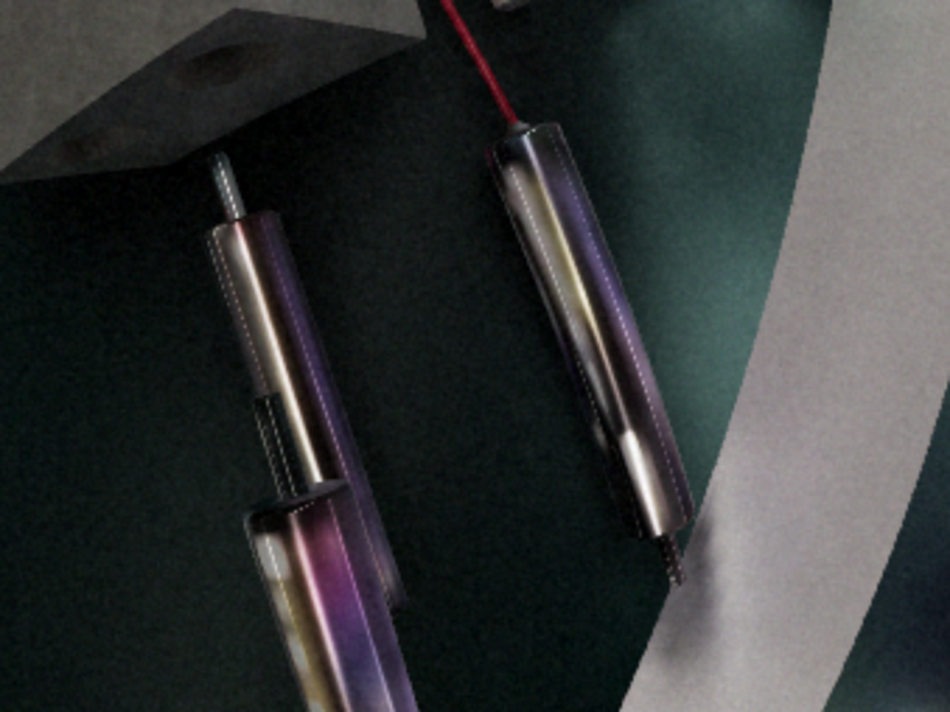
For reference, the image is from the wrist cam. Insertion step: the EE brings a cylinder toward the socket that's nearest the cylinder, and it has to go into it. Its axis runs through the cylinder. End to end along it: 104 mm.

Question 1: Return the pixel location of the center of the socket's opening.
(224, 66)

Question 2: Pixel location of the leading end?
(265, 394)

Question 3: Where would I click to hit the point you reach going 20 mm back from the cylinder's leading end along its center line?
(324, 586)

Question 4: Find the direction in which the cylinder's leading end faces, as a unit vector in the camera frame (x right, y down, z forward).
[-0.28, -0.95, -0.10]

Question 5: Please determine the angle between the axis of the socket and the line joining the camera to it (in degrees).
72

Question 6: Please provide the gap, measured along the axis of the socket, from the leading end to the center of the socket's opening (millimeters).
34

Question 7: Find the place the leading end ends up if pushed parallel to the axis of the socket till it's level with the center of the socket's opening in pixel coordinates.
(173, 70)

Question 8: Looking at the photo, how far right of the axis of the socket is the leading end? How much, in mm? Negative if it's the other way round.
-5

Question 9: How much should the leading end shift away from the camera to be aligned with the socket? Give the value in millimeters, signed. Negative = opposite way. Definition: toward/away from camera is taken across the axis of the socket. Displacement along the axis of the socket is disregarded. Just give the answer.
4

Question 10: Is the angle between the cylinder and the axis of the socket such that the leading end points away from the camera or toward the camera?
Away

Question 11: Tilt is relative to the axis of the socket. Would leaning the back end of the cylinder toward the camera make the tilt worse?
Yes
